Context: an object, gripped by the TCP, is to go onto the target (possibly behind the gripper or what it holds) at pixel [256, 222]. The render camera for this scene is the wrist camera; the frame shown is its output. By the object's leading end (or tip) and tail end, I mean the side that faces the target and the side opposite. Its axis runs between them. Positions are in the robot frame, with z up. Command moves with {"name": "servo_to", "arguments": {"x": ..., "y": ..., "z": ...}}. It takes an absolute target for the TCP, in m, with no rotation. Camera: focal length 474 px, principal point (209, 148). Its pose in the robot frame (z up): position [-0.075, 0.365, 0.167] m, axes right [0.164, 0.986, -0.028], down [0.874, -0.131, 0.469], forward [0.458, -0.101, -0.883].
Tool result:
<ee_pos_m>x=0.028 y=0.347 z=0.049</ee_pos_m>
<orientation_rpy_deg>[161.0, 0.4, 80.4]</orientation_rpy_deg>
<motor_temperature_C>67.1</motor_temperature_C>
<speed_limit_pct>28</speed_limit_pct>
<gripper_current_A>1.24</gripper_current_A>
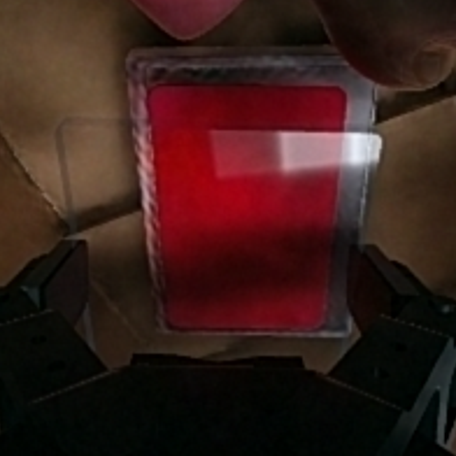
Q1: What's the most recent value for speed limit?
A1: 28%

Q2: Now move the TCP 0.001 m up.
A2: {"name": "servo_to", "arguments": {"x": 0.028, "y": 0.347, "z": 0.050}}

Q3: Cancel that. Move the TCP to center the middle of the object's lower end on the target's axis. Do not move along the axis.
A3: {"name": "servo_to", "arguments": {"x": 0.023, "y": 0.361, "z": 0.049}}
